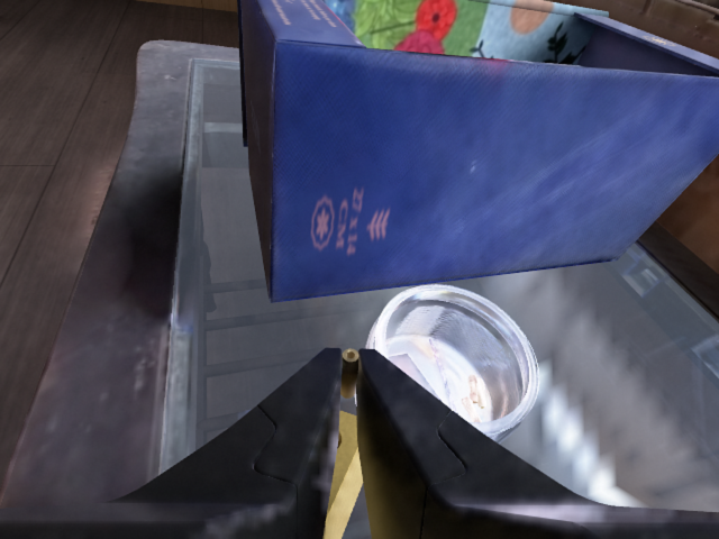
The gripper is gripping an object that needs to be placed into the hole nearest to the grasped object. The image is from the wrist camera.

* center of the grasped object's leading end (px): (347,392)
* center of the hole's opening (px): (325,438)
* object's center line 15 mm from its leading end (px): (350,356)
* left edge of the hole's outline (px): (309,438)
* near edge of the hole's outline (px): (324,453)
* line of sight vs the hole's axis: 39°
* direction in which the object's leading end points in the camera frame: [-0.07, 0.77, 0.64]
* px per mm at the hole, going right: 3.6
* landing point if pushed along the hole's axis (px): (343,438)
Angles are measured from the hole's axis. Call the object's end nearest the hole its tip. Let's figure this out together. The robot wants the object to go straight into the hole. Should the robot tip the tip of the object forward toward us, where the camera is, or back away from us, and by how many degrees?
Forward toward us, 14 degrees.
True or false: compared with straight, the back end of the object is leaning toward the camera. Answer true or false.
true
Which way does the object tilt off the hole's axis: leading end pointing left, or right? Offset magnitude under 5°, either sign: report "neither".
neither
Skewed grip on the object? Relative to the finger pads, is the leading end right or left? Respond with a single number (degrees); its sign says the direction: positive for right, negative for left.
0
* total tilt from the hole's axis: 14°
